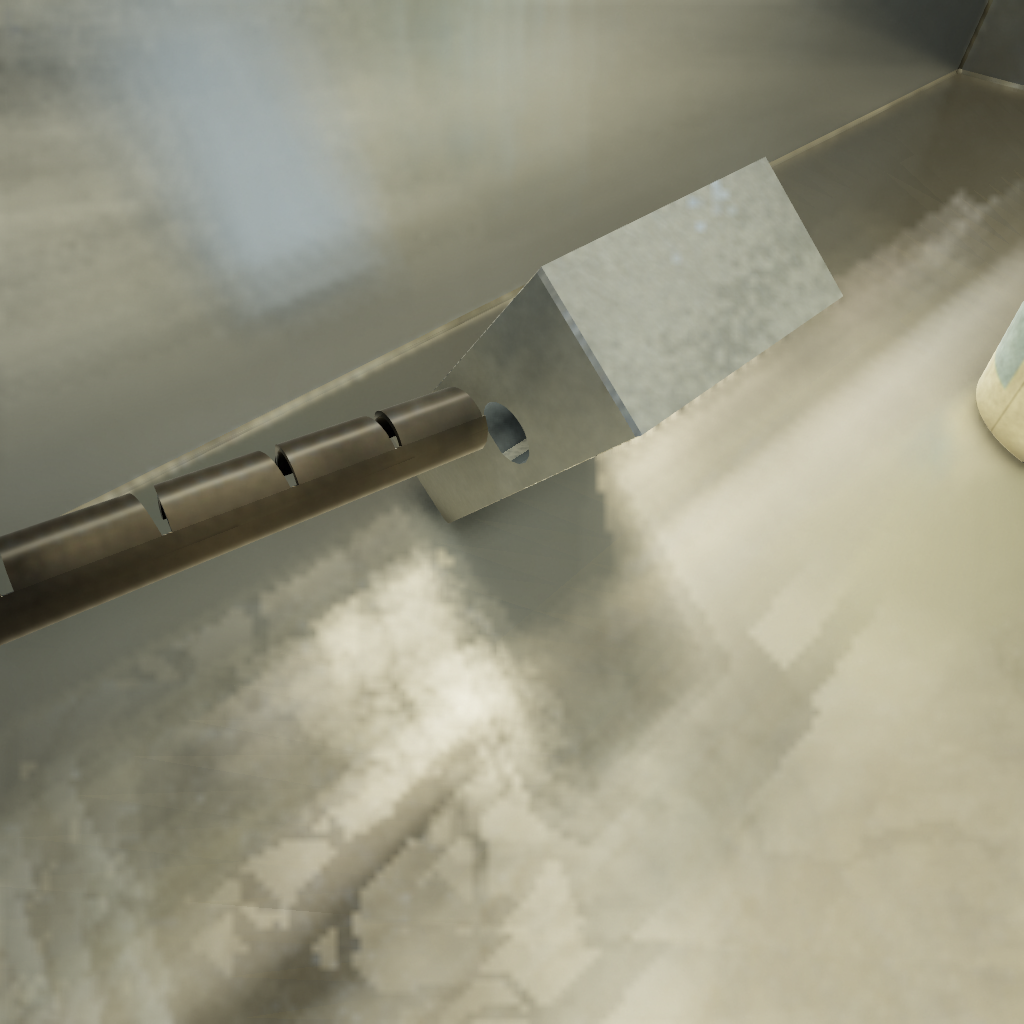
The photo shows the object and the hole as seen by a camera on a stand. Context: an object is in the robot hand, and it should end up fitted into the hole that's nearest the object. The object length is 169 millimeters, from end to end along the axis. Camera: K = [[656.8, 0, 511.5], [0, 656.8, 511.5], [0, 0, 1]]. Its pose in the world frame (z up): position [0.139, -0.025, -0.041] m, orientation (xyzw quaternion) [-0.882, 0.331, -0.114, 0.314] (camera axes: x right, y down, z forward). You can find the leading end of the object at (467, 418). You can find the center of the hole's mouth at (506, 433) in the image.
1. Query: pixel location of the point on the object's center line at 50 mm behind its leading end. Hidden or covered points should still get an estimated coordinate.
(125, 544)

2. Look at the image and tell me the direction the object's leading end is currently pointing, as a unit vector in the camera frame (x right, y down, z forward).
[0.75, -0.37, 0.54]

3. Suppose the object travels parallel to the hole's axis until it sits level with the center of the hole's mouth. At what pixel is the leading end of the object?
(502, 397)

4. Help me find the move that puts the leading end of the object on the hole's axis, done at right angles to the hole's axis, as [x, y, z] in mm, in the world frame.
[0.0, -0.7, -7.6]

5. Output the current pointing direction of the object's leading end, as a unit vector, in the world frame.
[0.98, -0.02, -0.19]

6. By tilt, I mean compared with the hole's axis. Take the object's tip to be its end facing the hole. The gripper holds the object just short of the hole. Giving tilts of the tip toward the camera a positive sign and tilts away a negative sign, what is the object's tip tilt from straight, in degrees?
-8°

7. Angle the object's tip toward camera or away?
toward

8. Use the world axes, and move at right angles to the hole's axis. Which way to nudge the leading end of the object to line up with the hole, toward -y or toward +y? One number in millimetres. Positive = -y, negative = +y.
1

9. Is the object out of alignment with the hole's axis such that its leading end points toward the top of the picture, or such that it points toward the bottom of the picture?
Down

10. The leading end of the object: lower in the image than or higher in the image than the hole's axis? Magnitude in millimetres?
Higher, 5 mm

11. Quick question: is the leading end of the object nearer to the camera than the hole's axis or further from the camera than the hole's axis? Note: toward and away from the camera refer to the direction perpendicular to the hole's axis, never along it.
Nearer

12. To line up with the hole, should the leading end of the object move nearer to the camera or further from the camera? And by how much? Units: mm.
Further, 5 mm
